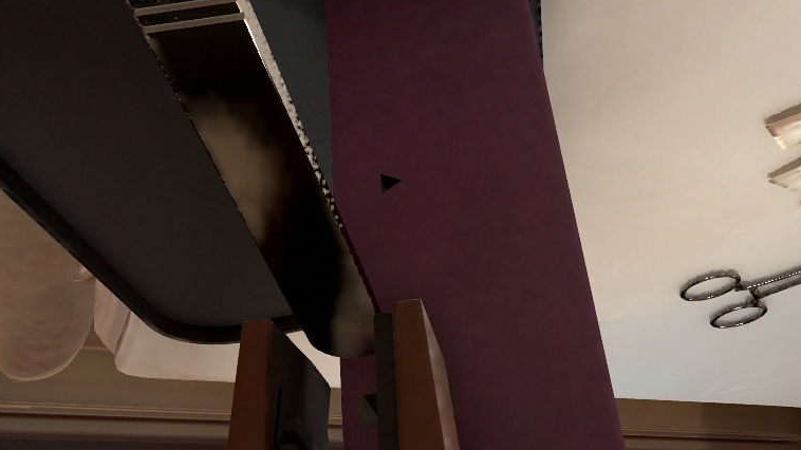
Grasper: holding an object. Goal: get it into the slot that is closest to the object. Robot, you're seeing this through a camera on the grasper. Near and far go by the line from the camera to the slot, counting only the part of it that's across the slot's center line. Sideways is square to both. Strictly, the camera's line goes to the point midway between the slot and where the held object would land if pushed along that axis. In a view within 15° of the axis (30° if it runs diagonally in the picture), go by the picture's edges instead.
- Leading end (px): (356, 352)
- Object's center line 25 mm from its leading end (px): (317, 270)
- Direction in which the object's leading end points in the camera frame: [0.18, 0.59, 0.79]
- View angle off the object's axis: 31°
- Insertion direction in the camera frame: [0.19, 0.50, 0.84]
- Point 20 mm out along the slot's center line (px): (385, 368)
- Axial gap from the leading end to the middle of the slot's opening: 32.1 mm
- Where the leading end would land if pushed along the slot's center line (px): (394, 412)
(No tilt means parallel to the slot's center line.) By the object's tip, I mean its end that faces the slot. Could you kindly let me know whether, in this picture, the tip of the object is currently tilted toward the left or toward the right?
The tip is tilted toward the left.
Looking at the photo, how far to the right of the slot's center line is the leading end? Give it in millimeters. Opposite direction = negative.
-2.8
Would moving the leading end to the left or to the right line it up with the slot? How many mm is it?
2.8 mm right
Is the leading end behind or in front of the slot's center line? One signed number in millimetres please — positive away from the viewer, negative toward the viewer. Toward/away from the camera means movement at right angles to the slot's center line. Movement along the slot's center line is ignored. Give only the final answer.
-0.2
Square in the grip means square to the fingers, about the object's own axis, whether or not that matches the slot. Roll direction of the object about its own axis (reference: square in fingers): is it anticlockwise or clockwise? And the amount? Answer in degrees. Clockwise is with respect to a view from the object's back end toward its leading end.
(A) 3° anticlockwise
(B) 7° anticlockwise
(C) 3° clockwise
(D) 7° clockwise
C
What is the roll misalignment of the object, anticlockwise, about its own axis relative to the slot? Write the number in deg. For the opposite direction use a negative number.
-4
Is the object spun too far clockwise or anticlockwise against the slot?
clockwise
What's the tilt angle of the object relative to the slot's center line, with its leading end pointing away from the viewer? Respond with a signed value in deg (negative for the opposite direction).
-5
